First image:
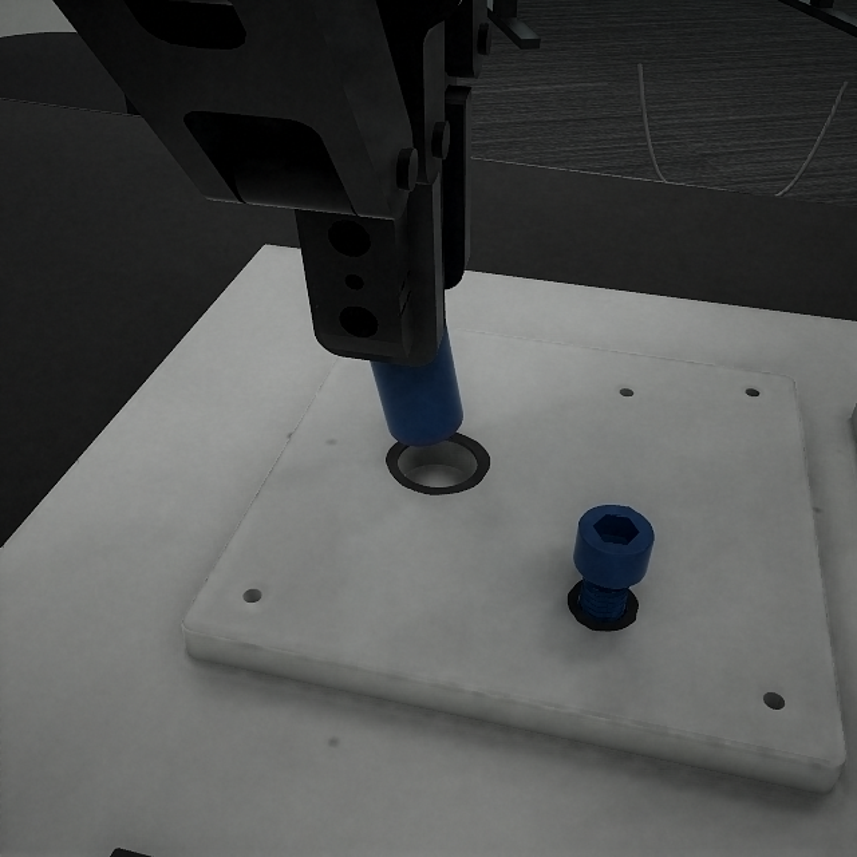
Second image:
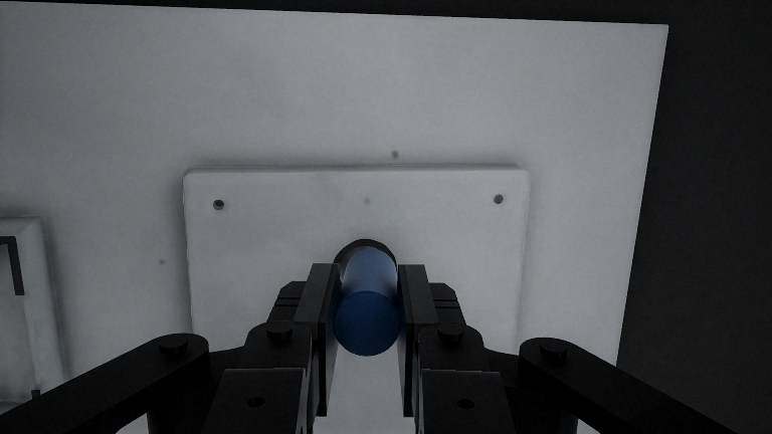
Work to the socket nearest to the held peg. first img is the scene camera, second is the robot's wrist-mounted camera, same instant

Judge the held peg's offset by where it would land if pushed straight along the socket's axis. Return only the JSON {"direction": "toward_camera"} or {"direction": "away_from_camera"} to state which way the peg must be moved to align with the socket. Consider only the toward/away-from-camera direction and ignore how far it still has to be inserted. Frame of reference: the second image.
{"direction": "away_from_camera"}
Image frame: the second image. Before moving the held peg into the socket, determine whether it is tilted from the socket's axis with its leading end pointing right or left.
right
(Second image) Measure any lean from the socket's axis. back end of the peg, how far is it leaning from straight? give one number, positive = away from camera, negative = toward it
-11°
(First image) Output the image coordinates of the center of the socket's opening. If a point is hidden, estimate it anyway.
(437, 461)
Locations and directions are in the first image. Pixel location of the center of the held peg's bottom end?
(425, 420)
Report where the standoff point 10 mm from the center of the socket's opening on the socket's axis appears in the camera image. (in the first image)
(438, 423)
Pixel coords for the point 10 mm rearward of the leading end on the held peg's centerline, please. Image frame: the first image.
(417, 385)
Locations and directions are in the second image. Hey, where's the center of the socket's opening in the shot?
(364, 270)
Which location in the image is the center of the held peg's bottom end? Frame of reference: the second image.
(371, 273)
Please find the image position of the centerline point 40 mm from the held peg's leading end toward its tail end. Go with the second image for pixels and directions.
(367, 311)
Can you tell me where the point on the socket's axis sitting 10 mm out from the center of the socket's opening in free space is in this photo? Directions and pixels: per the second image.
(368, 282)
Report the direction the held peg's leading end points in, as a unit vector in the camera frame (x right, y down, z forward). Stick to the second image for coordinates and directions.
[0.00, -0.15, 0.99]
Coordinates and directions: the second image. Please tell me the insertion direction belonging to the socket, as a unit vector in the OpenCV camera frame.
[-0.18, -0.29, 0.94]
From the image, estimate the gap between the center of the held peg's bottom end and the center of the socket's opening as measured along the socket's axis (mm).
10 mm
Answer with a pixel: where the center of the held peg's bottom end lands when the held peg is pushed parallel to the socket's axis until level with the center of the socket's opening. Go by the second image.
(366, 261)
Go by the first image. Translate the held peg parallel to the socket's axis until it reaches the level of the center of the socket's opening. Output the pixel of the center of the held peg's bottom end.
(424, 456)
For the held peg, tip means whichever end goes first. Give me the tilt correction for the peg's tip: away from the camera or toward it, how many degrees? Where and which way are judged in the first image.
Toward the camera, 8°
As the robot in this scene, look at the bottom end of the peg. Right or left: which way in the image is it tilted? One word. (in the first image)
right
